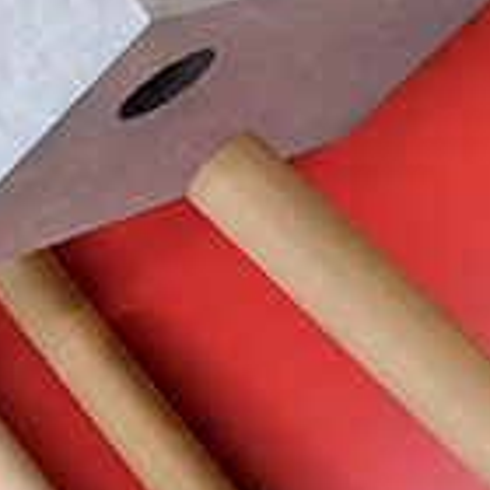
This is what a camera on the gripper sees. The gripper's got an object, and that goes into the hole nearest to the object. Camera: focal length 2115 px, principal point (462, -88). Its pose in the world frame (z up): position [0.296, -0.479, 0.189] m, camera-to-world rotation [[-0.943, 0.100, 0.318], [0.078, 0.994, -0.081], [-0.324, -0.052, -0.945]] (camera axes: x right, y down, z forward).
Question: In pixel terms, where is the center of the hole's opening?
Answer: (166, 85)
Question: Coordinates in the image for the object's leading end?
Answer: (217, 160)
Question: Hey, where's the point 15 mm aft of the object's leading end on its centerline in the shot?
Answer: (366, 303)
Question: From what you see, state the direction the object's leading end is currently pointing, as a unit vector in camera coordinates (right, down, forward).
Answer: [-0.73, -0.64, 0.24]
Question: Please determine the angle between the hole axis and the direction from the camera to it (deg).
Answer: 75
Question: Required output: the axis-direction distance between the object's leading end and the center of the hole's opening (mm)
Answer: 5.6
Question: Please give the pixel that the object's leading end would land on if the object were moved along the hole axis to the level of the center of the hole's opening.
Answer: (174, 99)
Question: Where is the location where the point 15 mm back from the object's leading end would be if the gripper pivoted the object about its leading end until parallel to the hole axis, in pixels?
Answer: (335, 331)
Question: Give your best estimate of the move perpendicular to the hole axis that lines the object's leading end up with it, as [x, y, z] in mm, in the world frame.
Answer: [-1.6, -1.0, 4.2]
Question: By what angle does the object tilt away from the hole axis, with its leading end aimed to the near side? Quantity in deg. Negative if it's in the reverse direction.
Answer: -2
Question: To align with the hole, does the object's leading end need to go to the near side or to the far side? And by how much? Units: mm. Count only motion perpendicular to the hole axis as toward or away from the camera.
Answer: 4.6 mm to the near side
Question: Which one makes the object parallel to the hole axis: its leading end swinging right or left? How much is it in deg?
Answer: 11° right
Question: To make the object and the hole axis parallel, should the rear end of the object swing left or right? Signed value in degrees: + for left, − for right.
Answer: 11
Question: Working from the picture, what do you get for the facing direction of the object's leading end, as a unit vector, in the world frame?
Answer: [0.70, -0.71, 0.04]
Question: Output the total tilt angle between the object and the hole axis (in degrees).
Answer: 11
